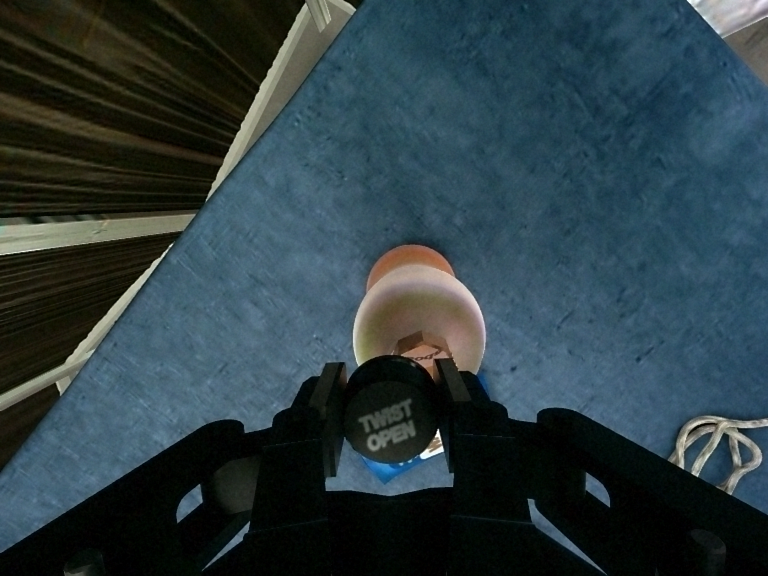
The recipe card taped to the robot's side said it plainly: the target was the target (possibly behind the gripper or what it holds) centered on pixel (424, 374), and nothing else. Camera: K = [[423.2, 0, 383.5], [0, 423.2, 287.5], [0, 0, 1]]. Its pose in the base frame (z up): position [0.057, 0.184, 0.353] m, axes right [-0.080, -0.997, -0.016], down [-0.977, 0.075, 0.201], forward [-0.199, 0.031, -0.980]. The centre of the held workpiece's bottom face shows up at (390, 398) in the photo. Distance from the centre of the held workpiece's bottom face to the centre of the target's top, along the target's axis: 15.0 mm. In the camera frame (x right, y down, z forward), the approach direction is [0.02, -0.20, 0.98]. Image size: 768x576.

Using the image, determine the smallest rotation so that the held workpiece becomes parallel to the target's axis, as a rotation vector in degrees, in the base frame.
[0, 1, 0]
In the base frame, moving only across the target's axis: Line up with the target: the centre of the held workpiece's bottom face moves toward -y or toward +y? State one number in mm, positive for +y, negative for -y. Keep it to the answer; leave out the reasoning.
-13
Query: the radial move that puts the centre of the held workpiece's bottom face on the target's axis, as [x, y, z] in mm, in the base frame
[1.5, -13.3, 0.0]
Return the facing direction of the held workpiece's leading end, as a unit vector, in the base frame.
[0.02, 0.00, -1.00]
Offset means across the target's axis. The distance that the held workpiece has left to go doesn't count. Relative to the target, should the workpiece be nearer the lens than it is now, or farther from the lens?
Nearer
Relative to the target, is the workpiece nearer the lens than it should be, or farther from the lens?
Farther
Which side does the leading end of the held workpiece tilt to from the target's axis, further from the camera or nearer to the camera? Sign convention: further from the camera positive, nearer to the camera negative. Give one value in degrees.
-1
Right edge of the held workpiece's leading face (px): (437, 393)
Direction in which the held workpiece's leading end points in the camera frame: [0.01, -0.22, 0.97]
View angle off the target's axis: 24°
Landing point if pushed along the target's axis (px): (390, 380)
